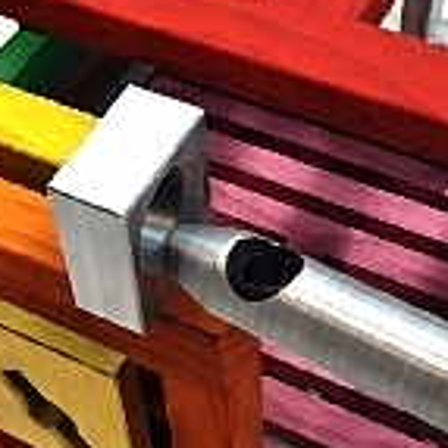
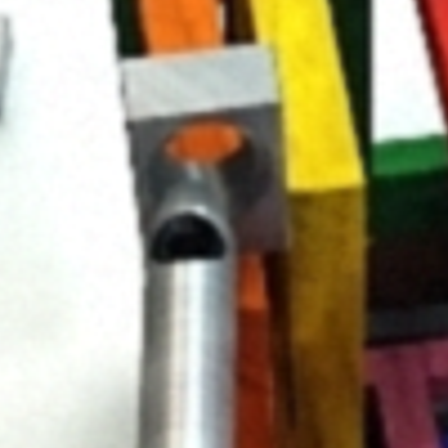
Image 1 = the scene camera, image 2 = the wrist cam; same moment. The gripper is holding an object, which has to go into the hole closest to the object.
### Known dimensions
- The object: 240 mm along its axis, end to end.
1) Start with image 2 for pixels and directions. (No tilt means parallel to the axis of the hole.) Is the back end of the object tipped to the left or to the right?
left
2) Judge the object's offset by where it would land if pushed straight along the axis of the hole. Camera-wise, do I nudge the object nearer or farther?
nearer
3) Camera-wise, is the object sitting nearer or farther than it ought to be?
farther
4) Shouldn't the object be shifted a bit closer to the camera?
Yes
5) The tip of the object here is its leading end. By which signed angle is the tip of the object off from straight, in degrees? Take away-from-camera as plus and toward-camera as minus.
+3°
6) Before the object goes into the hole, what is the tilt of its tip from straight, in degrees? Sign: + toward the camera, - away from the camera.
-3°
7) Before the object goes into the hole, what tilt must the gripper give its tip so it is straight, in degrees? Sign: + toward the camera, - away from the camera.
+3°
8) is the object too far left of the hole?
yes
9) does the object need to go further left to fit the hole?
no
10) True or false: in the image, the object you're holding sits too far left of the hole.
True
